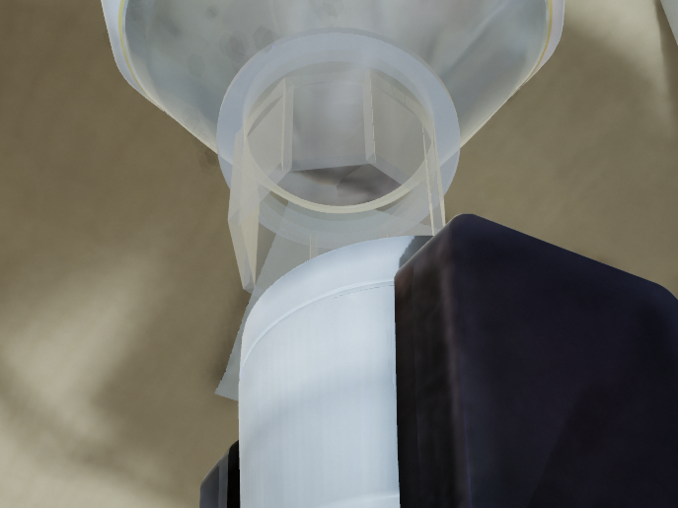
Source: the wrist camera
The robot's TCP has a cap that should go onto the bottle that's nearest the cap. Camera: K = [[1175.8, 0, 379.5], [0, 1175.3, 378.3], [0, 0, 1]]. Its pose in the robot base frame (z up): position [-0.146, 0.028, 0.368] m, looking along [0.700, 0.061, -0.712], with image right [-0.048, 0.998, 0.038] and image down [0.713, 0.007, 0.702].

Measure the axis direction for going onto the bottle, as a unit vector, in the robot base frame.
[0.00, 0.00, -1.00]

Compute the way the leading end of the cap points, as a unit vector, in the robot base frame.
[-0.22, 0.00, -0.98]

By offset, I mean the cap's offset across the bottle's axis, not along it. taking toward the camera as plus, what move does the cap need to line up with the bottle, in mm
-14.0 mm

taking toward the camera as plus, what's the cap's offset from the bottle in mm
+14.0 mm

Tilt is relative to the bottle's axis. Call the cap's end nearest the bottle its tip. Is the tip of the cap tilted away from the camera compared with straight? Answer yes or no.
no

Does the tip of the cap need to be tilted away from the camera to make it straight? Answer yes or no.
yes

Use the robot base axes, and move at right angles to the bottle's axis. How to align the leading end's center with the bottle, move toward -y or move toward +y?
-y

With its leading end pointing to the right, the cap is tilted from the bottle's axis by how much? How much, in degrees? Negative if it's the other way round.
1

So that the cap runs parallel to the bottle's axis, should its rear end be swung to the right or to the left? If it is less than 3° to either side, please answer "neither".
neither

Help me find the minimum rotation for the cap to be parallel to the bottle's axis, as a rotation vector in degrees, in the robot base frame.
[0, -13, 0]
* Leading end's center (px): (416, 352)
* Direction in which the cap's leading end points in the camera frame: [-0.03, -0.84, 0.54]
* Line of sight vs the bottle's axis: 38°
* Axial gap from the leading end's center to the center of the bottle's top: 33.5 mm
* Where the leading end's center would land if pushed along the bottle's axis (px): (397, 140)
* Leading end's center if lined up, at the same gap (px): (346, 461)
